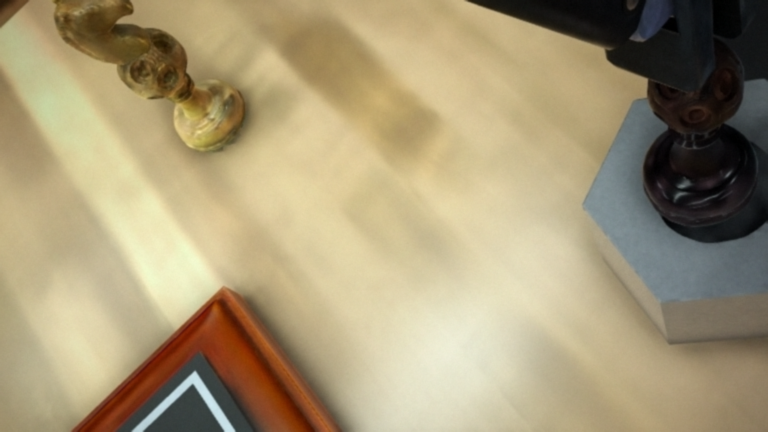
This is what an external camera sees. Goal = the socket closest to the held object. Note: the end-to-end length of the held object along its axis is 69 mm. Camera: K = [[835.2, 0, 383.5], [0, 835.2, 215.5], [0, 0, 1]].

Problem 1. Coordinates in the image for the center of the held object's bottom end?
(699, 181)
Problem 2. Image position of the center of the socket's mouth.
(713, 186)
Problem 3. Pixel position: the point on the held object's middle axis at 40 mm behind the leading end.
(691, 93)
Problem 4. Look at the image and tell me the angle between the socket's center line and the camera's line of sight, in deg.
22°
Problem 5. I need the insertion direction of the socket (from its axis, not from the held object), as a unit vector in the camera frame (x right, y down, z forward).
[0.34, 0.35, 0.87]
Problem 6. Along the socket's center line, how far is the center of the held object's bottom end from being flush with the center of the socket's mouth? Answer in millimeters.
2 mm
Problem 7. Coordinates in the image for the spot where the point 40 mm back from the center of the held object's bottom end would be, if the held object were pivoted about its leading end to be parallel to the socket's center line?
(696, 112)
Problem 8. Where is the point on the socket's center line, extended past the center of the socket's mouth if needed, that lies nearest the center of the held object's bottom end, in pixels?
(713, 184)
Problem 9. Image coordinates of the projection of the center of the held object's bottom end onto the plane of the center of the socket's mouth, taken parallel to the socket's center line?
(699, 184)
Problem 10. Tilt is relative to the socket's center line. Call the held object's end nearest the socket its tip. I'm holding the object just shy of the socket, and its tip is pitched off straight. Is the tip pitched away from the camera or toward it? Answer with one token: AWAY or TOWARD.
TOWARD
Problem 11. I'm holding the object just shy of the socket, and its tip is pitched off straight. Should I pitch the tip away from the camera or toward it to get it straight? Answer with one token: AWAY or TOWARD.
AWAY
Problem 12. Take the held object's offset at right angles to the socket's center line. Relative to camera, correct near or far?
Near
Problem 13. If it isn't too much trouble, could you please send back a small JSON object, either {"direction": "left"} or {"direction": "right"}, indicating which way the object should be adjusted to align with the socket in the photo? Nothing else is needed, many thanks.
{"direction": "right"}
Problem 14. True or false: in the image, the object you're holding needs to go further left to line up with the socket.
False
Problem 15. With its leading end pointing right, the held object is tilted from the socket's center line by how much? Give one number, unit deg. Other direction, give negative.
1
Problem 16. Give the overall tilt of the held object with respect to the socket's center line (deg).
8°
